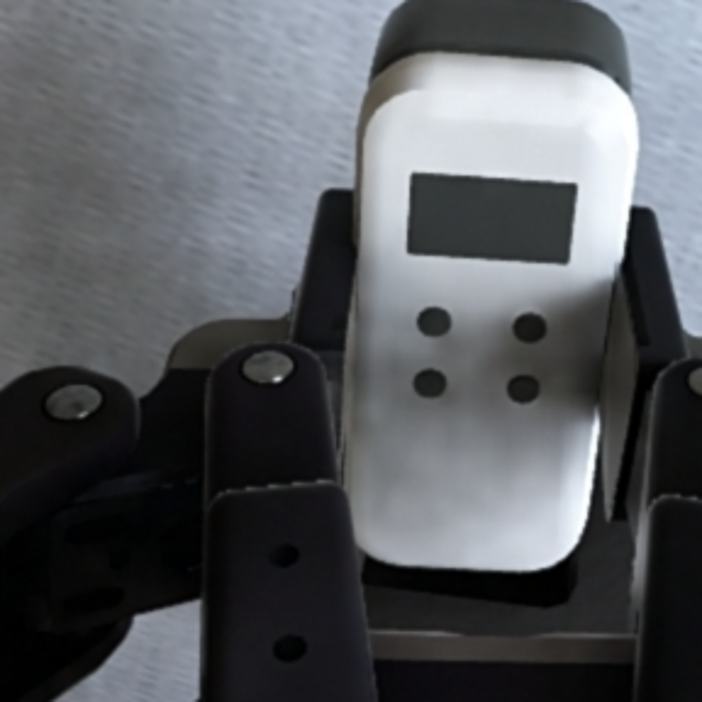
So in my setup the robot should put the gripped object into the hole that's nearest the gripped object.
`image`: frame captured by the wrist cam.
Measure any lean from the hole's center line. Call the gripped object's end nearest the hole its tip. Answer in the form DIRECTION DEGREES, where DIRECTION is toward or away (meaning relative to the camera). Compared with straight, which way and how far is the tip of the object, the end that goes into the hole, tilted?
toward 5
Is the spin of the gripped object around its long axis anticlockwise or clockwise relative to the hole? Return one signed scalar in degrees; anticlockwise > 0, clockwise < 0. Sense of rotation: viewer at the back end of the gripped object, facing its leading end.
+5
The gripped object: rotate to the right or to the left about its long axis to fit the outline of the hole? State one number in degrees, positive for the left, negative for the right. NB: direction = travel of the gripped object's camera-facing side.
+5
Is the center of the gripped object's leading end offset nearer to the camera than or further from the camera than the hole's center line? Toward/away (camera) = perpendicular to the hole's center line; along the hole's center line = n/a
nearer
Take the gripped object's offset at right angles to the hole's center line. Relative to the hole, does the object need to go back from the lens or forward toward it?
Back from the lens, 3.1 mm.
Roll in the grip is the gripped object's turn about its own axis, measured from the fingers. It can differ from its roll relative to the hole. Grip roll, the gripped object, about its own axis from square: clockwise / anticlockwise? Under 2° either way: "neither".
clockwise
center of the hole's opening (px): x=468, y=510
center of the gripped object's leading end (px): x=466, y=501
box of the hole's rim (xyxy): [333, 421, 587, 612]
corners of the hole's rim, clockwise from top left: x=374, y=421, x=587, y=448, x=574, y=612, x=333, y=580
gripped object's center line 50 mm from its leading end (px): x=489, y=227
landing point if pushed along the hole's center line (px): x=463, y=528
